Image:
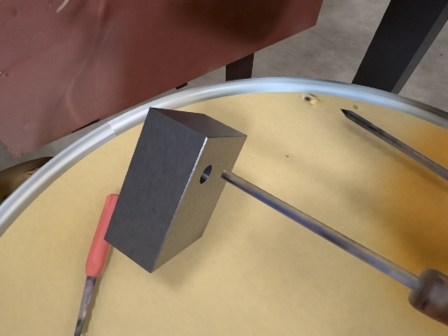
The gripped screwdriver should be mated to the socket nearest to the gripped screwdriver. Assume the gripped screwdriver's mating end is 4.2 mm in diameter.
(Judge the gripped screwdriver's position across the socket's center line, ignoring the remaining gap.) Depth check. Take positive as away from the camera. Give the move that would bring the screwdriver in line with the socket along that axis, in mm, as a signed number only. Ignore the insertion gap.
+3

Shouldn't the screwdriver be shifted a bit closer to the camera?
No

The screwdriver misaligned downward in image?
No

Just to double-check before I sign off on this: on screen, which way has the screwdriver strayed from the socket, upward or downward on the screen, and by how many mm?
Upward, 4 mm

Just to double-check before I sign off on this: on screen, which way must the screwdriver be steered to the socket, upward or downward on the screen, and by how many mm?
Downward, 4 mm
